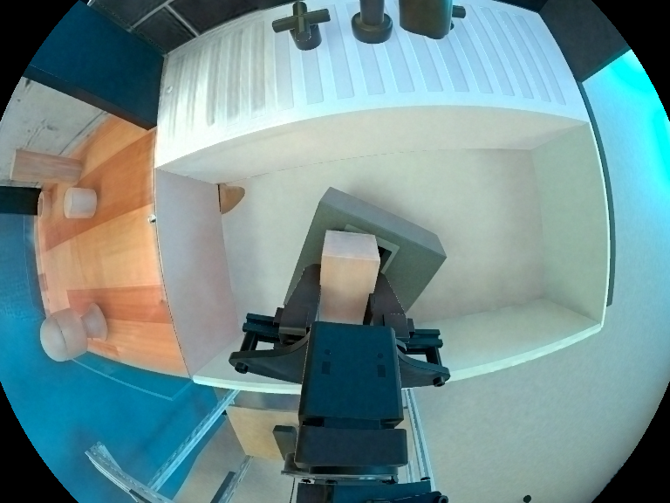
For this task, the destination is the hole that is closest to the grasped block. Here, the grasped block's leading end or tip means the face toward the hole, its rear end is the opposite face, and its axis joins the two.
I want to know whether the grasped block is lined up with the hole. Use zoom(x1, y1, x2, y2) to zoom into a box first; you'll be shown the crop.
zoom(240, 150, 450, 360)
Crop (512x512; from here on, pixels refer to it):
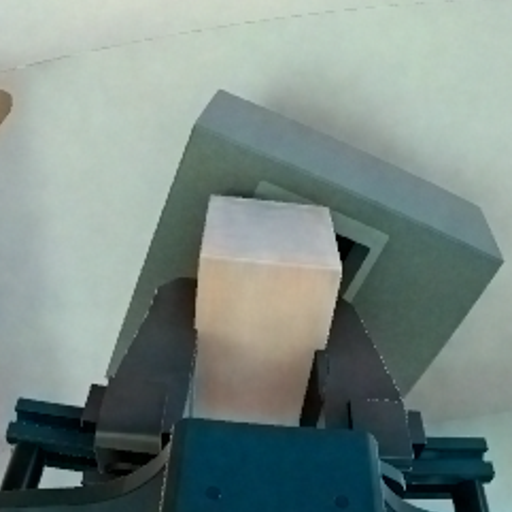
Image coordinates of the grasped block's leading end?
(256, 302)
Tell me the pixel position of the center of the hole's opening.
(270, 314)
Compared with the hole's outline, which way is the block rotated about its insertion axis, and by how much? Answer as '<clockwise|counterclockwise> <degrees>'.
counterclockwise 16
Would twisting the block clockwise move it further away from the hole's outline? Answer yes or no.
No
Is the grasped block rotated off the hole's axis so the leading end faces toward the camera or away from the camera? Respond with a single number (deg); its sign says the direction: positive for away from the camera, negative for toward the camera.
1
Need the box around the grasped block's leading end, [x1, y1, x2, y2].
[195, 193, 328, 389]
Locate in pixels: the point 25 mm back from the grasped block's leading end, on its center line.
(255, 363)
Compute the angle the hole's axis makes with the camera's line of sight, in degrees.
36°
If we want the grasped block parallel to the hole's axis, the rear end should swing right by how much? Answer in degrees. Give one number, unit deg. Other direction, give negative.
-7
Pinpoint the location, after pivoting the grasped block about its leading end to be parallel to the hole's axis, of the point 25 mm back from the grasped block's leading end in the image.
(242, 362)
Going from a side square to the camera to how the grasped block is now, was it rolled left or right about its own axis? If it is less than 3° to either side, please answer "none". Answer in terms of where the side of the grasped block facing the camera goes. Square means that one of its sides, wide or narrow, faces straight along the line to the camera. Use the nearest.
Right
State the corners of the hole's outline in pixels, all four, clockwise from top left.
(262, 201), (371, 248), (276, 404), (185, 369)
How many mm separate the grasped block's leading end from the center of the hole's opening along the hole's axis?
3.4 mm
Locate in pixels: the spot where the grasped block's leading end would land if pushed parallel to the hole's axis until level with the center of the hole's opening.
(257, 295)
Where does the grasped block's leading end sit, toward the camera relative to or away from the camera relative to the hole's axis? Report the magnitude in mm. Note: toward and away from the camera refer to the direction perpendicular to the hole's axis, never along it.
Toward, 5.6 mm
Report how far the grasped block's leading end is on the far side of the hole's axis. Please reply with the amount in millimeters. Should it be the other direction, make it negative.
-5.6
